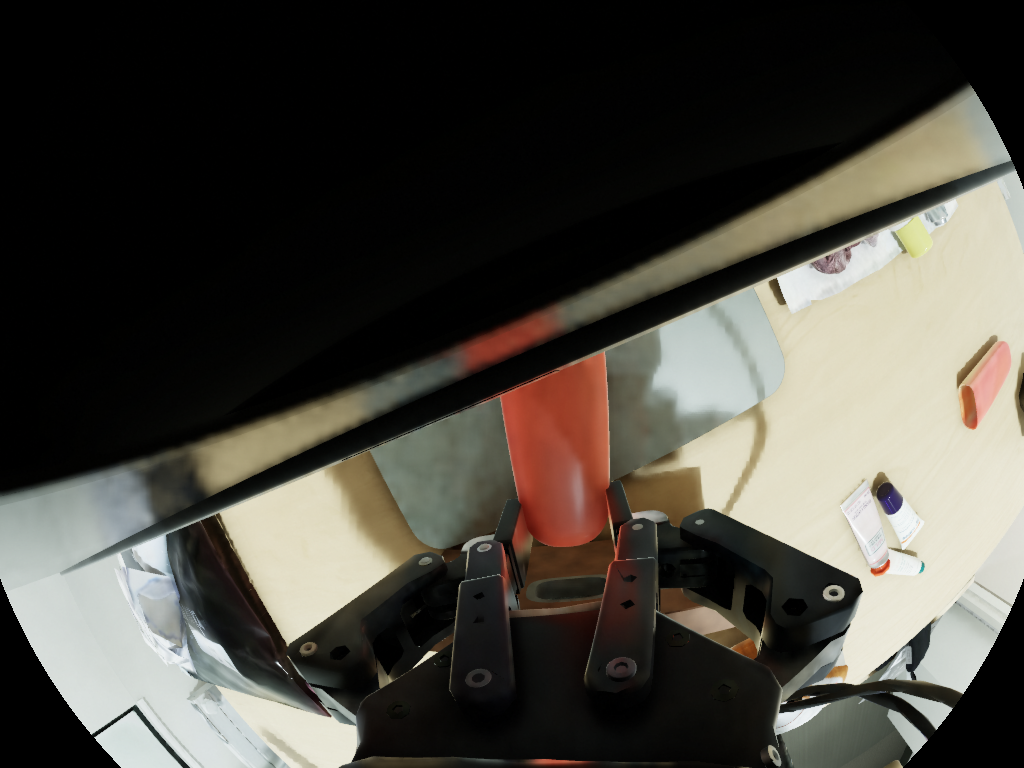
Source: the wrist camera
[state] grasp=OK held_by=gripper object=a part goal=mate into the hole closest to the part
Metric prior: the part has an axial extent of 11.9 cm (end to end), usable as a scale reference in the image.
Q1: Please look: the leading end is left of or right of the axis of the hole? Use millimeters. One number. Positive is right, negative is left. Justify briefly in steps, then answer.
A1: Leading end at (568, 542), hole at (572, 588)
Gap along the axis ≈ 29.8 mm
Pushed straight in, it lands at (573, 597)
Its miss has a component of 0.4 px right
Scale that way ≈ 2.14 px/mm
Offset = 0.4 / 2.14 = 0.2 mm
Answer: 0.2
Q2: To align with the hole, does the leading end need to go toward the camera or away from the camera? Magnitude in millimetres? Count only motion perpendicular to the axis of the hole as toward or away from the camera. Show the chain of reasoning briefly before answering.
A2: Leading end at (568, 542), hole at (572, 588)
Gap along the axis ≈ 29.8 mm
Pushed straight in, it lands at (573, 597)
Its miss has a component of 9.7 px toward the camera
Scale that way ≈ 1.15 px/mm
Offset = 9.7 / 1.15 = 8.4 mm
Answer: Away, 8.4 mm
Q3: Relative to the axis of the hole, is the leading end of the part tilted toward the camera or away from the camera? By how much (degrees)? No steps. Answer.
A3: Away, 3°
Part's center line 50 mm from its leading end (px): (558, 432)
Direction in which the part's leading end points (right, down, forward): [0.12, 0.99, 0.09]
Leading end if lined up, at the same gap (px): (567, 534)
